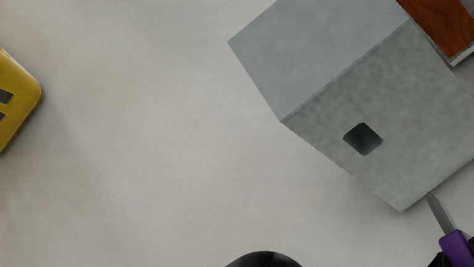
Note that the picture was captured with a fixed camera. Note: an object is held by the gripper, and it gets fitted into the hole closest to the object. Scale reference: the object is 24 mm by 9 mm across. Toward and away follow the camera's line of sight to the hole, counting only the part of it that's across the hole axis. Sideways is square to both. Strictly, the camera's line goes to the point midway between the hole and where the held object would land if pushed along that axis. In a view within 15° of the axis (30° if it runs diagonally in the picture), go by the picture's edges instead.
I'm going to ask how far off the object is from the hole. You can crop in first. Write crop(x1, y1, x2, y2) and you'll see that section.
crop(234, 27, 474, 267)
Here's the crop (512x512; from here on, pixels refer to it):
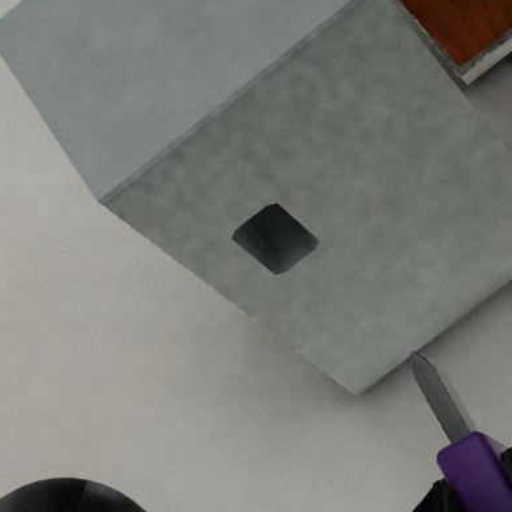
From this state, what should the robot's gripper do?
Swing the object's back end 5.9 degrees to the right and 6.3 degrees toward the viewer, pivoting on its leading end. Move the object 8.1 mm to the left and 1.5 mm away from the viewer. Then push it straight in.
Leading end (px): (418, 355)
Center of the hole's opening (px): (276, 239)
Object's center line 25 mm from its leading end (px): (493, 487)
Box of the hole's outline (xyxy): [227, 199, 322, 277]
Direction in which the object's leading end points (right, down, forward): [-0.41, -0.82, 0.39]
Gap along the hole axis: 32.8 mm
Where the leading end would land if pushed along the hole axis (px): (312, 209)
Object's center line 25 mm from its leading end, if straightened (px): (505, 474)
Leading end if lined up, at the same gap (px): (379, 386)
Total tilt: 8.6 degrees
